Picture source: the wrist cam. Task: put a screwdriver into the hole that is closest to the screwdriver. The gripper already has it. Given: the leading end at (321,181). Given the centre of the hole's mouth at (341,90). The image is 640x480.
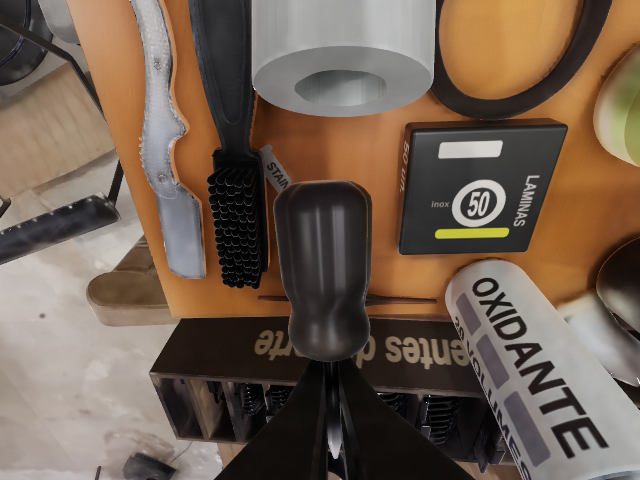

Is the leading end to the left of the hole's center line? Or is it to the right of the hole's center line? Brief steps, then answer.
Leading end at (321,181), hole at (341,90)
Gap along the axis ≈ 26.9 mm
Pushed straight in, it lands at (322,73)
Its miss has a component of 18.4 px to the left
Scale that way ≈ 3.74 px/mm
Offset = 18.4 / 3.74 = 4.9 mm
Answer: Left

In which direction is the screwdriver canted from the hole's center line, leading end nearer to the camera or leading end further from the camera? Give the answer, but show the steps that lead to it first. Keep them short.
If it were straight, the screwdriver would be seen about 83° from end-on
It's seen about 93° from end-on
Its back end leans 93 - 83 = 10° further from the camera, so its leading end points nearer to the camera
Answer: Nearer

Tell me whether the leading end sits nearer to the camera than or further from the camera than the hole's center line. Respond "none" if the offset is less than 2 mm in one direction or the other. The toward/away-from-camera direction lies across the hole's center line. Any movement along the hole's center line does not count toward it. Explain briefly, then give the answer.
Leading end at (321,181), hole at (341,90)
Gap along the axis ≈ 26.9 mm
Pushed straight in, it lands at (322,73)
Its miss has a component of 17.2 px nearer to the camera
Scale that way ≈ 1.54 px/mm
Offset = 17.2 / 1.54 = 11.2 mm
Answer: Nearer

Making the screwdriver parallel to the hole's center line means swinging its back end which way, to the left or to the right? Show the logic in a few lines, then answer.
Leading end at (321,181)
50 mm back along its center line: (330,357)
If it were straight, that would be at (319,372)
The difference has a component of 10.6 px to the right
At about 3.63 px/mm, that's 10.6 / 3.63 = 2.9 mm
Its back end leans asin(2.9 / 50) = 3° that way, so its leading end points to the left
Answer: Left

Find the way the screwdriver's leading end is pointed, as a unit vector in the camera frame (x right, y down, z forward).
[-0.05, -0.97, -0.22]

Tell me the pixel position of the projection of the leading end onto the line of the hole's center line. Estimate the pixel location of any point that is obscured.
(339,186)
